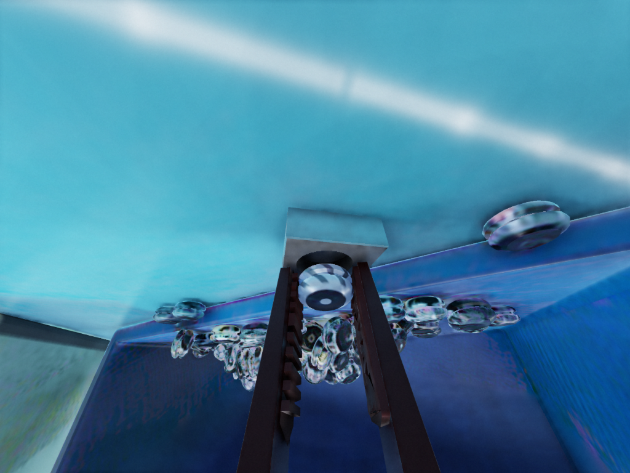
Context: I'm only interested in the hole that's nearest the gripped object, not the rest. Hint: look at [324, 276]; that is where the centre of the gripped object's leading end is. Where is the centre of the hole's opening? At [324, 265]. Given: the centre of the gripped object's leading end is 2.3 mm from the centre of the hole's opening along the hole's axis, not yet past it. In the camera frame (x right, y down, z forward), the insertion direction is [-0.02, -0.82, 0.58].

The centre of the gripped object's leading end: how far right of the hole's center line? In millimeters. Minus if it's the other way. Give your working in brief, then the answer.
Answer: Leading end at [324, 276], hole at [324, 265]
Gap along the axis ≈ 2.3 mm
Pushed straight in, it lands at [324, 271]
Its miss has a component of 0.6 px left
Scale that way ≈ 2.35 px/mm
Offset = 0.6 / 2.35 = 0.3 mm
=> -0.3
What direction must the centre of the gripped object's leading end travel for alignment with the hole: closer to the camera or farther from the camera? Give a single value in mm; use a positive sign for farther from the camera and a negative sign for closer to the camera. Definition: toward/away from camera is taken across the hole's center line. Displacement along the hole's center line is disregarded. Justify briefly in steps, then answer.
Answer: Leading end at [324, 276], hole at [324, 265]
Gap along the axis ≈ 2.3 mm
Pushed straight in, it lands at [324, 271]
Its miss has a component of 5.9 px farther from the camera
Scale that way ≈ 1.03 px/mm
Offset = 5.9 / 1.03 = 5.7 mm
=> -5.7
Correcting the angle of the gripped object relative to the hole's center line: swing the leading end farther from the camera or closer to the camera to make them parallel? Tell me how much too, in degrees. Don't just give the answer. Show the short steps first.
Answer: If it were straight, the gripped object would be seen about 67° from end-on
It's seen about 54° from end-on
Its back end leans 67 - 54 = 13° closer to the camera, so its leading end points farther from the camera
=> 13° closer
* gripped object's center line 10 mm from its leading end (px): [325, 297]
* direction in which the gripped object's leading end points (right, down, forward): [-0.01, -0.67, 0.74]
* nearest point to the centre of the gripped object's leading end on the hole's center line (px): [324, 270]
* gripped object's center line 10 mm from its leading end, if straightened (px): [325, 299]
